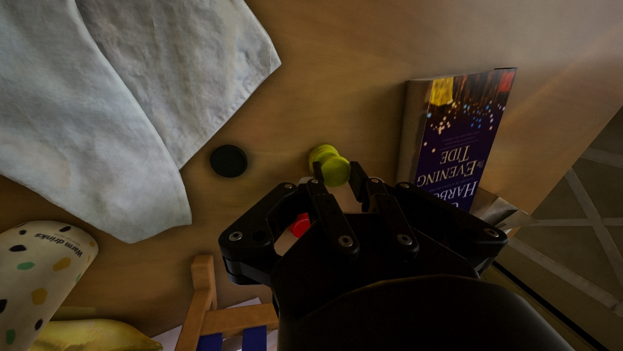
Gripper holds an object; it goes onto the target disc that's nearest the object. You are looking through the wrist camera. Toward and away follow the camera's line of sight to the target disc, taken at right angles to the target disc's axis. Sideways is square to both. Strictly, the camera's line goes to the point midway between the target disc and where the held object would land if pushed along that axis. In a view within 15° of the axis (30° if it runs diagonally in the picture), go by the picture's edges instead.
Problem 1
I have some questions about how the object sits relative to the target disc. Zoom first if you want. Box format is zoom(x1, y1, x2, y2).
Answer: zoom(290, 100, 390, 200)
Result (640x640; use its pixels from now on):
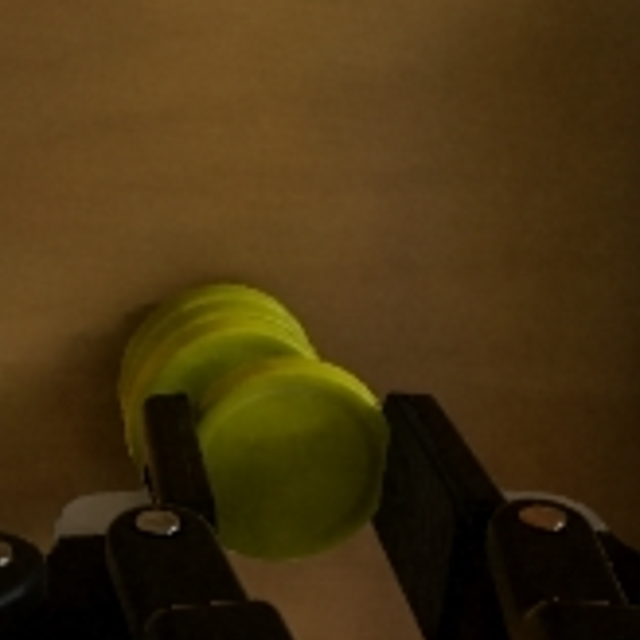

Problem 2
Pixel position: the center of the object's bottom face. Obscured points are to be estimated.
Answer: (280, 453)

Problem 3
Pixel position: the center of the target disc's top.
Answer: (234, 427)

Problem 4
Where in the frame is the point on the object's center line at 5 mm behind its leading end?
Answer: (286, 469)

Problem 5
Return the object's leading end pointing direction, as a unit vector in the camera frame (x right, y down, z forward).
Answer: [-0.04, -0.48, 0.88]

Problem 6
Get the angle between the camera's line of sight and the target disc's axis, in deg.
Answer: 30

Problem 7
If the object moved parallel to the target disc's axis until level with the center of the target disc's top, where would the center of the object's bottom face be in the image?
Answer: (268, 436)

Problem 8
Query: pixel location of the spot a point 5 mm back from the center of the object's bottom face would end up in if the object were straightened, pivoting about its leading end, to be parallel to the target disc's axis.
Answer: (292, 468)

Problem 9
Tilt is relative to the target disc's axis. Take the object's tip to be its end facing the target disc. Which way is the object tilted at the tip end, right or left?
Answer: Right

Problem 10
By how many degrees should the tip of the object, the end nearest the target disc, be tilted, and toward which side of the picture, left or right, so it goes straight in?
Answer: 9° to the left

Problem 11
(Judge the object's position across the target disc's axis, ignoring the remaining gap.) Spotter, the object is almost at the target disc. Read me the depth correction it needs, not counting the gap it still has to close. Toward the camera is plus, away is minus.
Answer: +4.8 mm

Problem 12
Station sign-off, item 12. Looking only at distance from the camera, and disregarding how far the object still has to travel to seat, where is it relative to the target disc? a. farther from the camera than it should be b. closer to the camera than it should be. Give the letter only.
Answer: a

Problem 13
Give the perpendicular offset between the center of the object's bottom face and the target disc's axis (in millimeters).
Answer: 5.9
